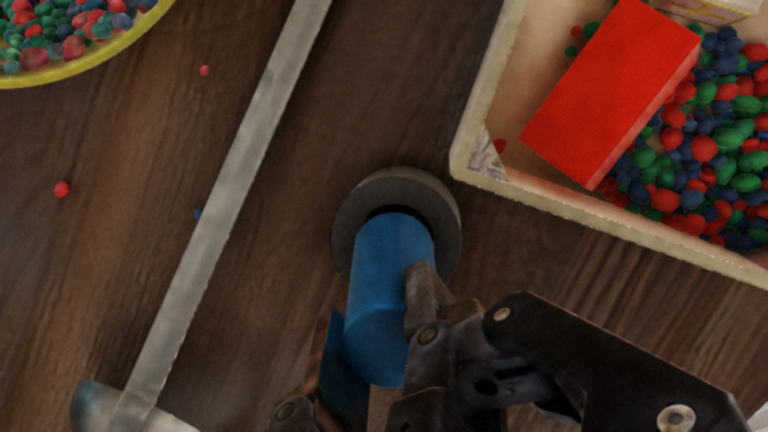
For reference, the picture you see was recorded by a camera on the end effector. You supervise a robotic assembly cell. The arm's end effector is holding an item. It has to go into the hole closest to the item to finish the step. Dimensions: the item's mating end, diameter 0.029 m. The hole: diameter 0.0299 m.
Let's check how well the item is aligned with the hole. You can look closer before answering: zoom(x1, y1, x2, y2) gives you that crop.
zoom(300, 160, 570, 430)
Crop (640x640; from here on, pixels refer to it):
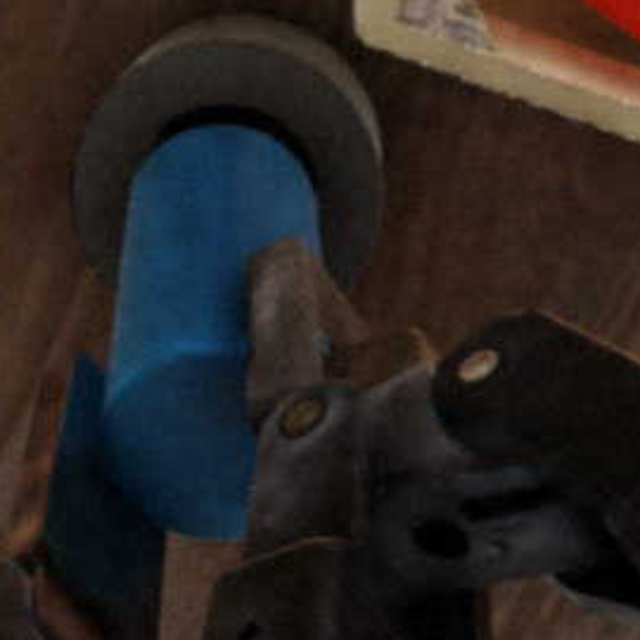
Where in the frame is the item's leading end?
[222, 205]
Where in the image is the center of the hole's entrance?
[224, 196]
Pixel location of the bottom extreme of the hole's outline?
[224, 286]
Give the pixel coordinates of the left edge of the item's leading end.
[129, 207]
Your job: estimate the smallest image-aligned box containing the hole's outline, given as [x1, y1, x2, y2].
[132, 104, 319, 286]
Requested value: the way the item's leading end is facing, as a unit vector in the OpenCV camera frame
[0.02, -0.45, 0.89]
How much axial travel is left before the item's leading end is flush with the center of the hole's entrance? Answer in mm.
Hard to tell from nearly end-on: about 0 to 20 mm. A side view would settle it.
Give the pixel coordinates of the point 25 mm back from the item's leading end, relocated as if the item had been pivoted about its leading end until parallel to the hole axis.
[206, 250]
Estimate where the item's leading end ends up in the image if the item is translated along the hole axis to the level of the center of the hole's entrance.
[224, 198]
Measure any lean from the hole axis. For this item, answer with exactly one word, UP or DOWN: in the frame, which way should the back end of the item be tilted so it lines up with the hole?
UP
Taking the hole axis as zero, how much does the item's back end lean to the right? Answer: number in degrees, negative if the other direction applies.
5
